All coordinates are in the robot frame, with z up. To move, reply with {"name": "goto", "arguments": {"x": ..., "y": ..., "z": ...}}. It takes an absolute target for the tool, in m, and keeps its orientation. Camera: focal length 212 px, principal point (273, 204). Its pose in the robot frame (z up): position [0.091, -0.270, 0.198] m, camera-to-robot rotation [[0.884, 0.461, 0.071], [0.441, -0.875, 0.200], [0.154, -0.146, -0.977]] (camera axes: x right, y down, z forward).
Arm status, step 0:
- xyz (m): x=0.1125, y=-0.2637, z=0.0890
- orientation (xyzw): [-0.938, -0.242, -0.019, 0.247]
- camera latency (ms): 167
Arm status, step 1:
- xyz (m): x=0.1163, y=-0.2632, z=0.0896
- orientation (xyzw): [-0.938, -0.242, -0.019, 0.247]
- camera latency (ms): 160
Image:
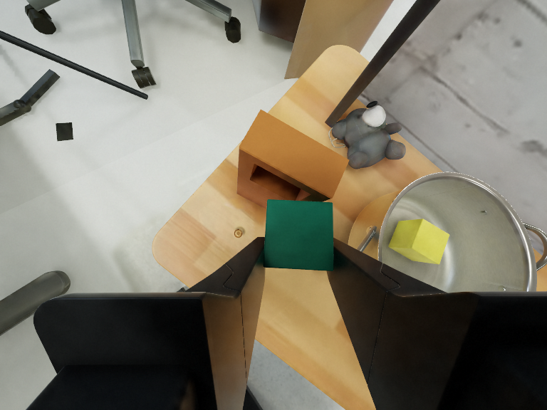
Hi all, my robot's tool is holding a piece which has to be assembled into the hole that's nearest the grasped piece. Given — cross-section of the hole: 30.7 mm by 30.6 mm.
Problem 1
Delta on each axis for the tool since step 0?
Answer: x=0.0038, y=0.0005, z=0.0006
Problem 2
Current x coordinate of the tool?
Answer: 0.1163 m
